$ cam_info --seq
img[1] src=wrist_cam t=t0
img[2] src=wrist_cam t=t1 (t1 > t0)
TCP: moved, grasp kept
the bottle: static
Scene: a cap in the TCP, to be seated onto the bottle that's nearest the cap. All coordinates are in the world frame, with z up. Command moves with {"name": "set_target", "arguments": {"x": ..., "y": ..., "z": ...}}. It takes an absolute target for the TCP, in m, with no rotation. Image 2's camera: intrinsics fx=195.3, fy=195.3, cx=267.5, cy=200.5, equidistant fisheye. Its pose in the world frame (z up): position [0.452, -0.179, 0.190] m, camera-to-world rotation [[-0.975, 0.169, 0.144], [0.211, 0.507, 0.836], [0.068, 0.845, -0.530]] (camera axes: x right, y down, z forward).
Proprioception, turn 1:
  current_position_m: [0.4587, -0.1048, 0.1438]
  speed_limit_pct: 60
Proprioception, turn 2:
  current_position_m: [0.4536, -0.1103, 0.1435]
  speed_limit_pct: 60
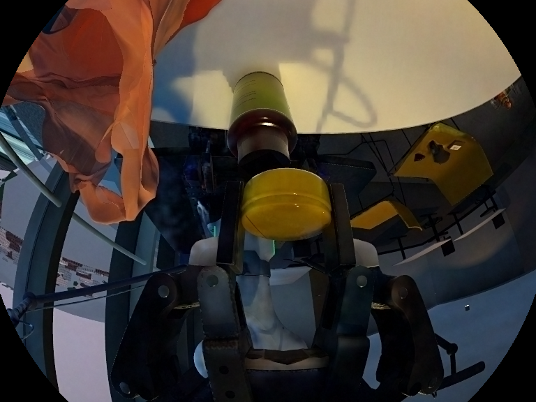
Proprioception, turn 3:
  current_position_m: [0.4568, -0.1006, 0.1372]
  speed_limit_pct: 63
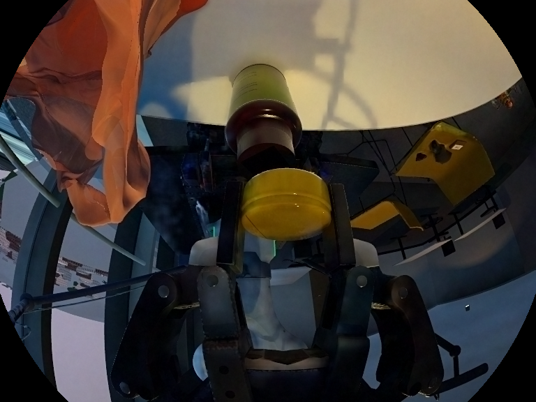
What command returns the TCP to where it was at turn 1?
{"name": "set_target", "arguments": {"x": 0.4587, "y": -0.1048, "z": 0.1438}}
